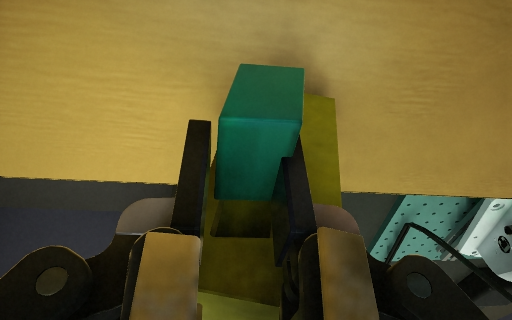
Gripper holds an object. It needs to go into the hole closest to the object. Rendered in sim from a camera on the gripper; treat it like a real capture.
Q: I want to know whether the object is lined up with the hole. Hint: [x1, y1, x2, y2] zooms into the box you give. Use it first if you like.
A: [110, 0, 370, 260]
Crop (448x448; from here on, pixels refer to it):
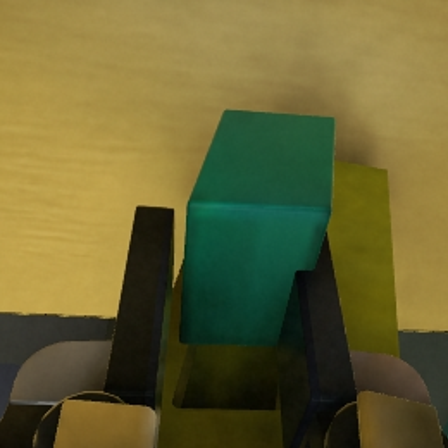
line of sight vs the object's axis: 45°
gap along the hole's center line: 17 mm
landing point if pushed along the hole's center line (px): (239, 338)
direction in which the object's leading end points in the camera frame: [-0.10, 0.72, 0.69]
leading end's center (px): (246, 291)
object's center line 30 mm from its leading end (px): (263, 171)

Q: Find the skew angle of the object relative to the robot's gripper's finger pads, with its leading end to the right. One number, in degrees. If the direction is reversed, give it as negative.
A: 1
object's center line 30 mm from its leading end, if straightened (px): (264, 176)

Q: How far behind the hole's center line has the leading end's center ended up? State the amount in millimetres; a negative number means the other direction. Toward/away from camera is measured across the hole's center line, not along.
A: 3

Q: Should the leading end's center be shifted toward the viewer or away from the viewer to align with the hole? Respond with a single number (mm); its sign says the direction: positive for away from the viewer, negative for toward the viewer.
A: -3
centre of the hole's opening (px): (238, 347)

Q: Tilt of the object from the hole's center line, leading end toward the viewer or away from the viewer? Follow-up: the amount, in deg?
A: toward, 3°

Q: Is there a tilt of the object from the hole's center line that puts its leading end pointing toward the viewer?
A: yes
